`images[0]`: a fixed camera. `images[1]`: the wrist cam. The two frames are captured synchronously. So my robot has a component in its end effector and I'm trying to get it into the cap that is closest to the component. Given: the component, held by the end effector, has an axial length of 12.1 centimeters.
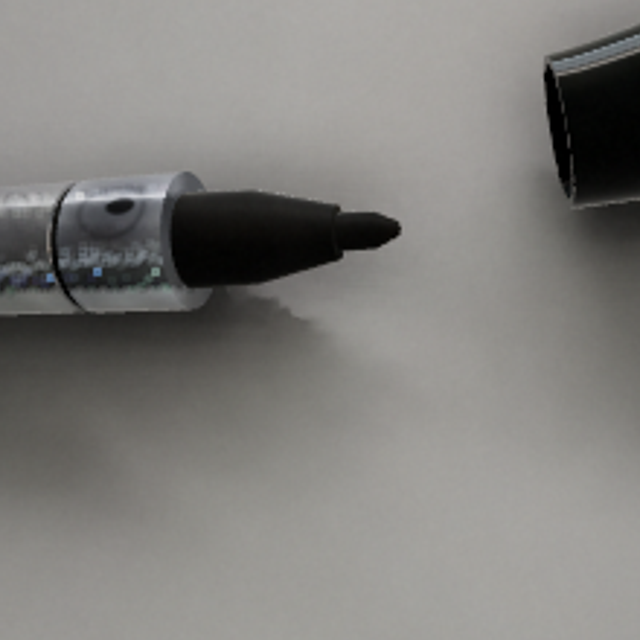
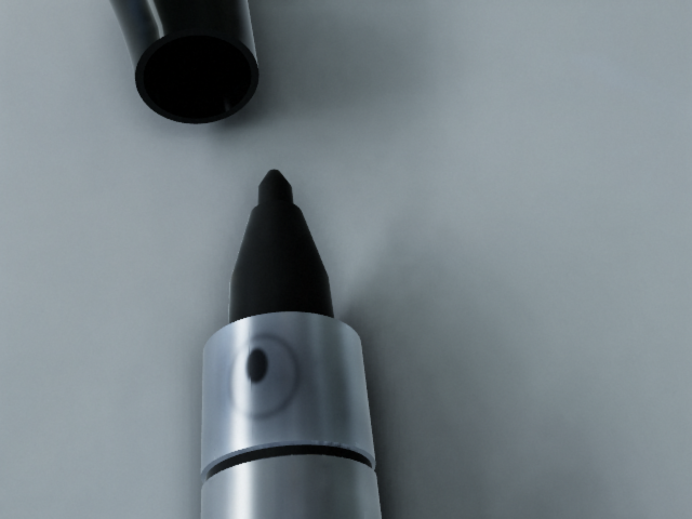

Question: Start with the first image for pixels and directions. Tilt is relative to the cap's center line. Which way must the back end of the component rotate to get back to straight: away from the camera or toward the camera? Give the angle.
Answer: Toward the camera, 2°
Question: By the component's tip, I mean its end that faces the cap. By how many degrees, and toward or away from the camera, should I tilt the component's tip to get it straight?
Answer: 2 degrees, away from the camera.
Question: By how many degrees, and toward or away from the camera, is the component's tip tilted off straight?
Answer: 2 degrees, toward the camera.
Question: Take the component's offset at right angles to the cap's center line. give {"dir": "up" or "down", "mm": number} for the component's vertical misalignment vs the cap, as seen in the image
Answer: {"dir": "down", "mm": 6.7}
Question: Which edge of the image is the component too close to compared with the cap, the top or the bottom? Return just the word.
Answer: bottom
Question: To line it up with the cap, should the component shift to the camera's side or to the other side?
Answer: the other side
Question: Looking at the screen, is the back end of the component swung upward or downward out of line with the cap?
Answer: upward
